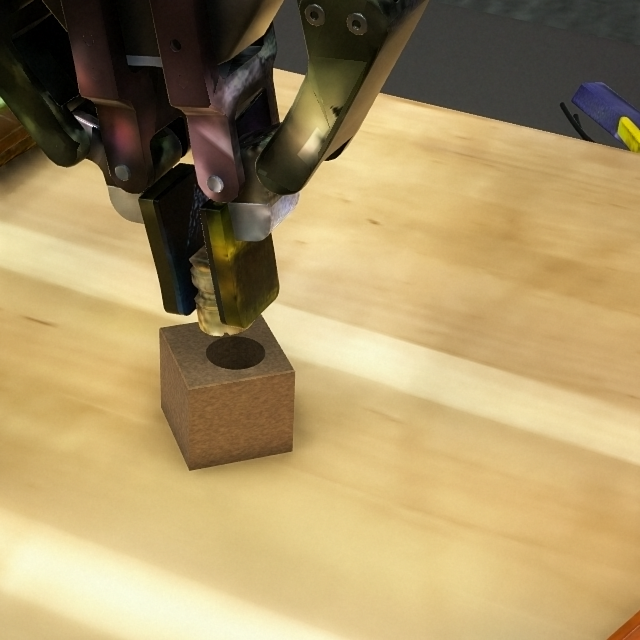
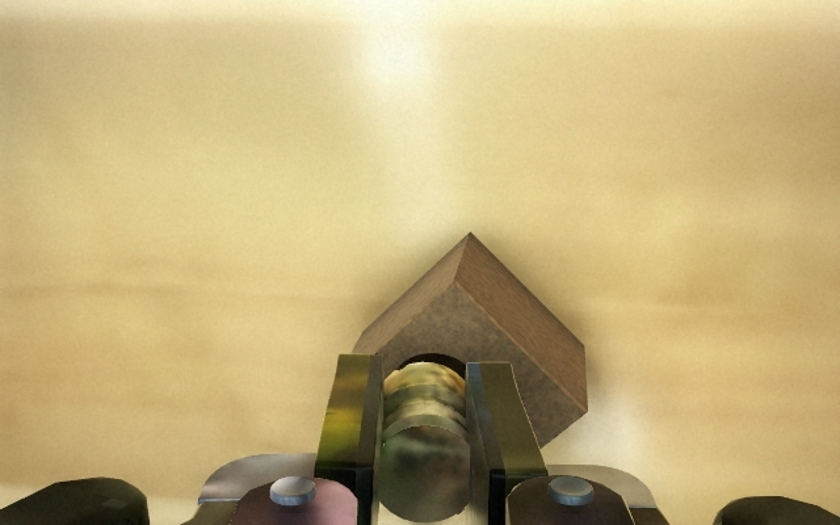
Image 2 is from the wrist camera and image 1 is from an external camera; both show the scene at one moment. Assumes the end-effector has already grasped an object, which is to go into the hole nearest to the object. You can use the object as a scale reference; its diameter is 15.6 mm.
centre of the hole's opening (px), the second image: (435,398)

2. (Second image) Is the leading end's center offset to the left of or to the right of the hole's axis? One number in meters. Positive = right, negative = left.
-0.0015
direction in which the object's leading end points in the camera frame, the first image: [0.12, 0.86, 0.50]
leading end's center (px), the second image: (423,404)
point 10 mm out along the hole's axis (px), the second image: (426,426)
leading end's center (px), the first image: (227,324)

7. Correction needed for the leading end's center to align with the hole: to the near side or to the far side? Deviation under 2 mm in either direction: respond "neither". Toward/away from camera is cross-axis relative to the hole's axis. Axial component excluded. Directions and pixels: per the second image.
far side

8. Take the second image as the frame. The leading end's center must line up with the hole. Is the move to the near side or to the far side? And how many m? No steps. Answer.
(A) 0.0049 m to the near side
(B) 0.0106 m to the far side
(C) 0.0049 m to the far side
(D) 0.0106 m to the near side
C
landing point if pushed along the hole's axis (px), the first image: (227,361)
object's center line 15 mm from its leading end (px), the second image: (425,450)
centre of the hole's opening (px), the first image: (235,352)
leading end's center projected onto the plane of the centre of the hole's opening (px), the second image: (434,371)
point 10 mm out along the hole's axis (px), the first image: (235,323)

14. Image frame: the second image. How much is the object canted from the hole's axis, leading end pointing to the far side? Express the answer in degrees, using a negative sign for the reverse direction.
4

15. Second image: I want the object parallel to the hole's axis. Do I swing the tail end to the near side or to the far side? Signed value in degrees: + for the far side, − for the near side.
4

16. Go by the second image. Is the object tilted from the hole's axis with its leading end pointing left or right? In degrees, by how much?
8° left

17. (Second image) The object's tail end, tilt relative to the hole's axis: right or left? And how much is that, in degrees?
8° right
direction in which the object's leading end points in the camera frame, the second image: [-0.01, -0.28, 0.96]
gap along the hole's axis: 0.0124 m
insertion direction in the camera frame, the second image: [0.15, -0.31, 0.94]

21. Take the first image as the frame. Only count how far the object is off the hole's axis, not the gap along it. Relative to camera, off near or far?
Near

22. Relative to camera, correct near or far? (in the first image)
Far

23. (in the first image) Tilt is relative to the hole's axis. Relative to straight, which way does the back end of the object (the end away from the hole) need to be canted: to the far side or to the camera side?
Camera side

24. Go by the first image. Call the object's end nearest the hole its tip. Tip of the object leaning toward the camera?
Yes
